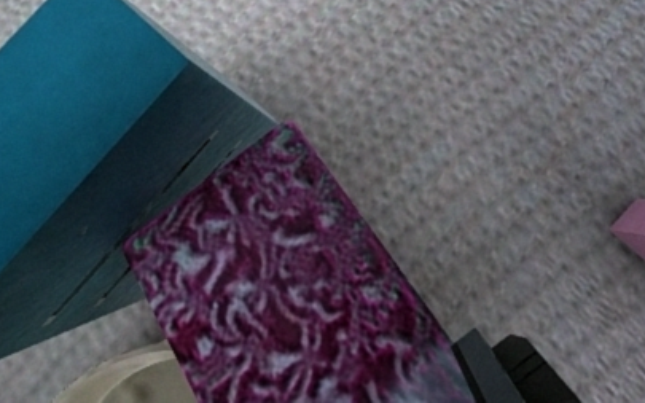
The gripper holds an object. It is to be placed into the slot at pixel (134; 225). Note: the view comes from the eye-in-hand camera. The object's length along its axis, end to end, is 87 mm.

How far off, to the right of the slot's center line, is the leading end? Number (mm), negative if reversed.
20.4

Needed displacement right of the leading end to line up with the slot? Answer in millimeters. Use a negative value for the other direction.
-20.4

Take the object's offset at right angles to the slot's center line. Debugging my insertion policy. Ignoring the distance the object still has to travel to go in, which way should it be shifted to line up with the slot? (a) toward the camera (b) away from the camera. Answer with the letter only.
b

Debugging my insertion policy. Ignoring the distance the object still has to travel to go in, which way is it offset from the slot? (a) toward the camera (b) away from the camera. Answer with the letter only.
a

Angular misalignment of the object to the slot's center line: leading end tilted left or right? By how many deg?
right, 14°

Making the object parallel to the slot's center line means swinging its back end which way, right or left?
right

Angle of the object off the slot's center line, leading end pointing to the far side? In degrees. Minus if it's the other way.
2

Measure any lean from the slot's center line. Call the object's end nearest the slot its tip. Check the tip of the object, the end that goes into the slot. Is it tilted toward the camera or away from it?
Away from it

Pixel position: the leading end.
(205, 180)

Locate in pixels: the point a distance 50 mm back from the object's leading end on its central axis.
(310, 357)

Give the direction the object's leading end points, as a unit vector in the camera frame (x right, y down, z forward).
[-0.56, -0.74, 0.37]

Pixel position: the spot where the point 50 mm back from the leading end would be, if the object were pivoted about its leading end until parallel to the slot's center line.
(347, 320)

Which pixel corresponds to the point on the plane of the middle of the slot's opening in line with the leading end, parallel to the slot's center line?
(190, 166)
